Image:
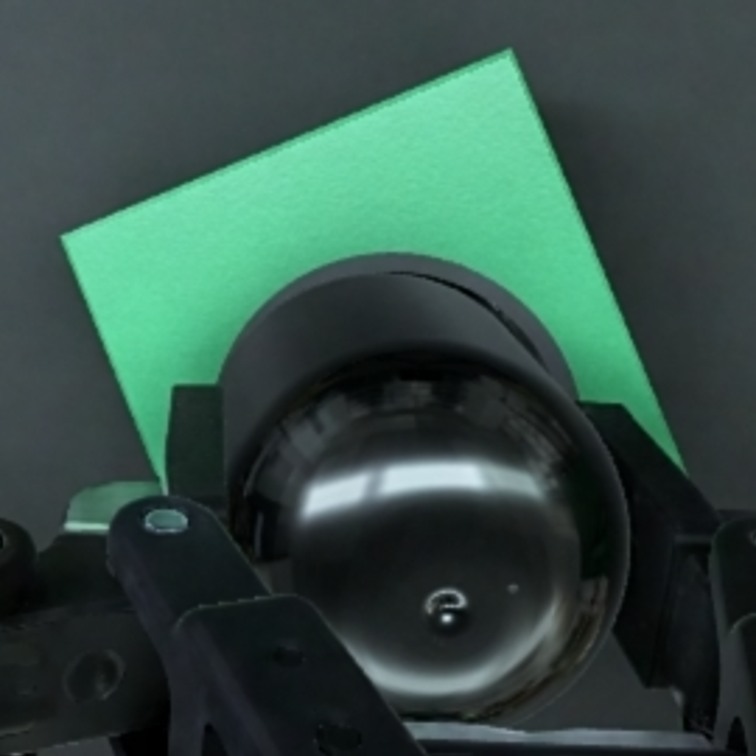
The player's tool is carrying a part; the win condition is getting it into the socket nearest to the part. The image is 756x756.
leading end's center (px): [374, 435]
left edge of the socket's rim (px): [228, 431]
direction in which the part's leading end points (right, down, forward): [0.01, -0.21, 0.98]

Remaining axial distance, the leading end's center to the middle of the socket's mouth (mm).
Can't tell exactly from nearly end-on: roughly 0 to 14 mm. A side view would settle it.
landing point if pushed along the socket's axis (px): [373, 427]

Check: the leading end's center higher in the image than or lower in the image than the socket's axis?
higher

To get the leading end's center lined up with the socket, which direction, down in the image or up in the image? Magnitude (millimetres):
1.3 mm down

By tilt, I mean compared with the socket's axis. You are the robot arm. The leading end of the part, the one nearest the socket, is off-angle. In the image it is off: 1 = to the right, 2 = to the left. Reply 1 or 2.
2

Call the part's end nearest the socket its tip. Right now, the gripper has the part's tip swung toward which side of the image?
Left

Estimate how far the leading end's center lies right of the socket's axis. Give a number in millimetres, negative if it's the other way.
-3.1

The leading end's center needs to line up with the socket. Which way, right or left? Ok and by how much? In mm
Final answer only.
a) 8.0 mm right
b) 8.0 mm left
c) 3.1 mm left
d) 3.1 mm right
d

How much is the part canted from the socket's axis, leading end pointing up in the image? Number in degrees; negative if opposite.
+10

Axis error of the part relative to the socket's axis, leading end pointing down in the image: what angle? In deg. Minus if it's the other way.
-10
